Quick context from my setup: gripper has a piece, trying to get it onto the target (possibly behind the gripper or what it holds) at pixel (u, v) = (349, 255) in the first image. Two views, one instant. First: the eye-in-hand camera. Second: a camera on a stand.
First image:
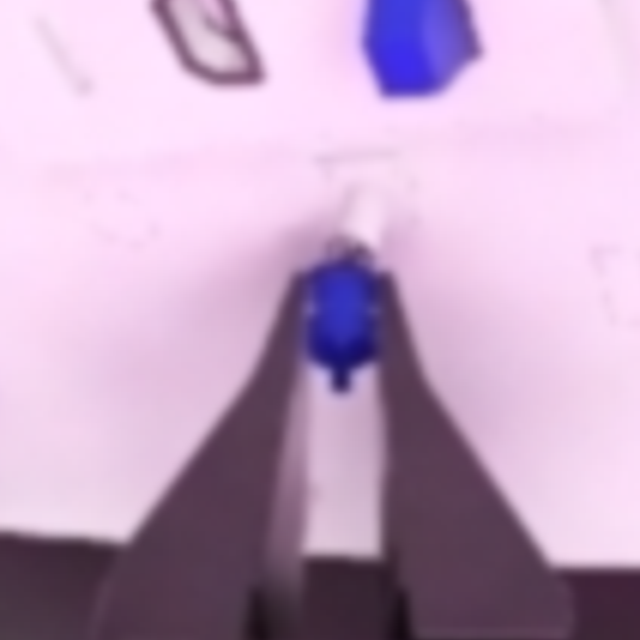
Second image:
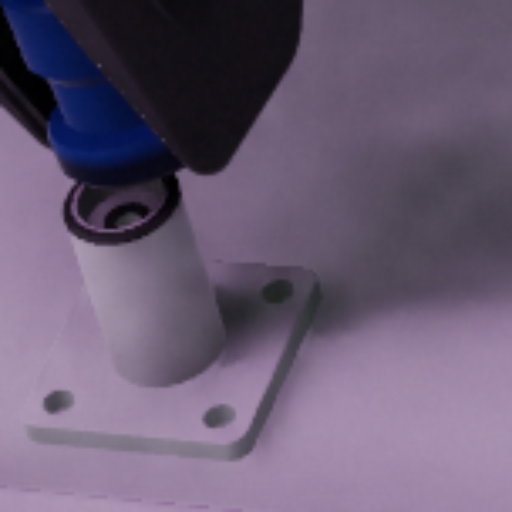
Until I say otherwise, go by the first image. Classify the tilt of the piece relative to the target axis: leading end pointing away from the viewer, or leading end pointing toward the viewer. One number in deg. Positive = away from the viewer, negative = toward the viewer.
-3
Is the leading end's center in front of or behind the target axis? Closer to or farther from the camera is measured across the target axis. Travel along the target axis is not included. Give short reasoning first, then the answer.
The first image: leading end at x=343, y=281, target at x=349, y=255
The second image: leading end at x=153, y=134, target at x=119, y=196
Let g be the gap along the axis, d the offset away from the first image's camera, and s the offset to the right in the first image
s ≈ 0.4 mm
In the first image it looks 4.6 mm out along the axis: 0.77 g + 0.64 d = 4.6
In the second image it looks 3.5 mm across the axis (right is positive): 0.9 d - 0.44 s = 3.5
Solving: g = 2.6 mm, d = 4.1 mm
Answer: behind
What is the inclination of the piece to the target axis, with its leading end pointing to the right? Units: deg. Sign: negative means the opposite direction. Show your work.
Leading end at x=343, y=281
20 mm back along its center line: x=340, y=381
If it were straight, that would be at x=314, y=372
The difference has a component of 28.1 px to the right
At about 6.06 px/mm, that's 28.1 / 6.06 = 4.6 mm
Its tail end leans asin(4.6 / 20) = 13° that way, so its leading end points to the left
Answer: -13
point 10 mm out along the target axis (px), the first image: x=335, y=299
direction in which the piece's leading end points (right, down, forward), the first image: [-0.01, -0.84, 0.54]
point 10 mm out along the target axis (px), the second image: x=85, y=91
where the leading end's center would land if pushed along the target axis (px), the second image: x=161, y=161
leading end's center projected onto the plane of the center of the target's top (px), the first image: x=347, y=270
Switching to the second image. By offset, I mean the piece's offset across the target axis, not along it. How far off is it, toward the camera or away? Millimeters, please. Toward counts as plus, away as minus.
-2.2 mm
